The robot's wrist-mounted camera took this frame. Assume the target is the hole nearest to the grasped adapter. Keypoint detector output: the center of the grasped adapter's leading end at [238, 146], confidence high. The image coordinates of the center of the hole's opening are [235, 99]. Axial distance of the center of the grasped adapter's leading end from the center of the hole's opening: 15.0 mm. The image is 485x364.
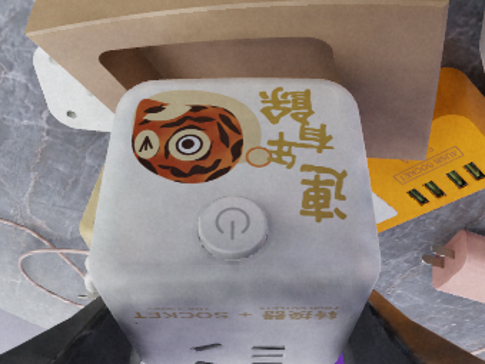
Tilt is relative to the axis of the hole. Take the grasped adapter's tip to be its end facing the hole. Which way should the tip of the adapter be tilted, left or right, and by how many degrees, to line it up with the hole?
Right, 5 degrees
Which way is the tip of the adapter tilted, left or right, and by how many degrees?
Left, 5 degrees
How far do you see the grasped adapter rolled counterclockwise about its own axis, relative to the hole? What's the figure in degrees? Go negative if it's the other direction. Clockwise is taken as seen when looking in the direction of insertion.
-13
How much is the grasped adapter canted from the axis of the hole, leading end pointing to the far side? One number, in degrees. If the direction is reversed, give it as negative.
19
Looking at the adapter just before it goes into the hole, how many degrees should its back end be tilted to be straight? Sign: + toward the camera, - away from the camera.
-19°
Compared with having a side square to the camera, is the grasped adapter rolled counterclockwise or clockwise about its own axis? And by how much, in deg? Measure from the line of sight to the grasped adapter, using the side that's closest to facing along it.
2° counterclockwise
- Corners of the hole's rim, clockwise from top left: [90, 53], [330, 36], [350, 143], [176, 141]
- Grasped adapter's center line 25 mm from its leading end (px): [237, 222]
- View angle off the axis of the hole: 64°
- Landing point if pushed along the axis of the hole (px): [245, 99]
